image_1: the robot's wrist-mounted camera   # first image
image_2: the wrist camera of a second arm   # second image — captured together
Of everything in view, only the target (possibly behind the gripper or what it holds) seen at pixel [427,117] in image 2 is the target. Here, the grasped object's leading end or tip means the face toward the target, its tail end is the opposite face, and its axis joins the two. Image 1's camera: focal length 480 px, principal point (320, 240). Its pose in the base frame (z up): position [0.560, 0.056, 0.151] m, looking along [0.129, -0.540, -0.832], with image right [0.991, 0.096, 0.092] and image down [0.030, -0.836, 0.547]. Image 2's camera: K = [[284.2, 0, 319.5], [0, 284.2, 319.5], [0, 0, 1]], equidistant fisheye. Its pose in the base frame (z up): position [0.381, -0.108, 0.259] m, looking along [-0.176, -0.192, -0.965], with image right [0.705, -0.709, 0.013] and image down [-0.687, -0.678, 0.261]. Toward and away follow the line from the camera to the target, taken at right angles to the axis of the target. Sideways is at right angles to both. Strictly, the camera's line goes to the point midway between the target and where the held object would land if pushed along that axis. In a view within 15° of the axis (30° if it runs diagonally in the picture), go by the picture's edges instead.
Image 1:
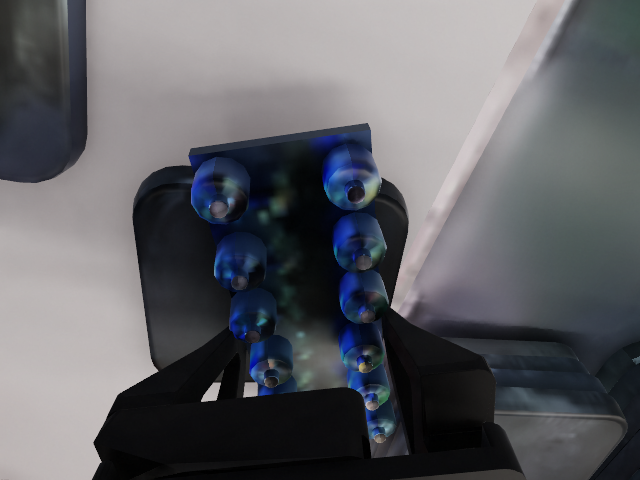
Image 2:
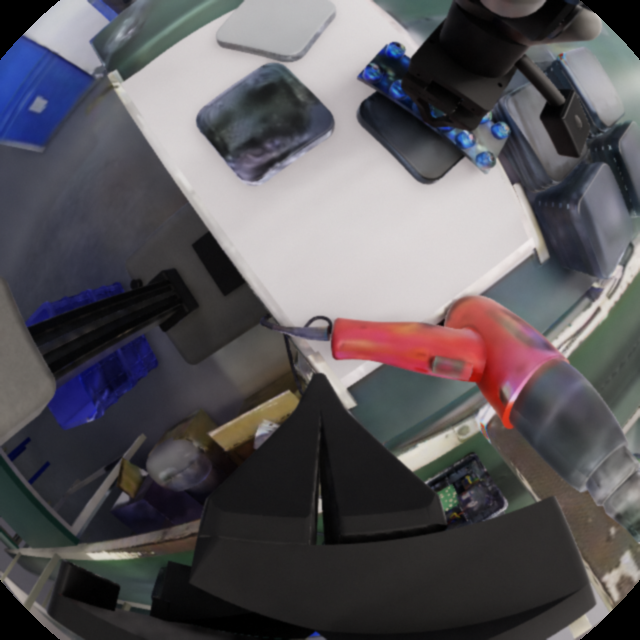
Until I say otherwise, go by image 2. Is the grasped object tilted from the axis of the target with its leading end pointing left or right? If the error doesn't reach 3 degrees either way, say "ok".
ok
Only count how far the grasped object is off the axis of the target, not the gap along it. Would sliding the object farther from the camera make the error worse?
Yes
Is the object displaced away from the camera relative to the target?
Yes
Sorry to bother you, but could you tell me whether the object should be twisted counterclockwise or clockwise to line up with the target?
Clockwise
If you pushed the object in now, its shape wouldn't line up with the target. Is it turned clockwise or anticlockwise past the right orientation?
It's turned anticlockwise past it.
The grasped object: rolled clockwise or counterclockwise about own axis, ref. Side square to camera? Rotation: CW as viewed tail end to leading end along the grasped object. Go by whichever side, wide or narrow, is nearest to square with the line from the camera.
counterclockwise
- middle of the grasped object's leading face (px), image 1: (309, 309)
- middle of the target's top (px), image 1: (271, 299)
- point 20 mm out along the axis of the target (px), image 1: (272, 330)
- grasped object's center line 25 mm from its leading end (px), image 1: (314, 352)
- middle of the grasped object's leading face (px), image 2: (438, 105)
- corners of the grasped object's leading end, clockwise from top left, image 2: (385, 46), (505, 138), (484, 174), (356, 79)
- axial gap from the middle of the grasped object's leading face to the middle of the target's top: 8.9 mm
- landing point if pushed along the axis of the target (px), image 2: (435, 108)
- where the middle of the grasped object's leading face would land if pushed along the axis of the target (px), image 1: (308, 296)
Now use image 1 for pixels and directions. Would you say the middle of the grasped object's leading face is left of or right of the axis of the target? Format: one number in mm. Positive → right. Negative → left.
+17.0
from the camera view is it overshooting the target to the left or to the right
to the right
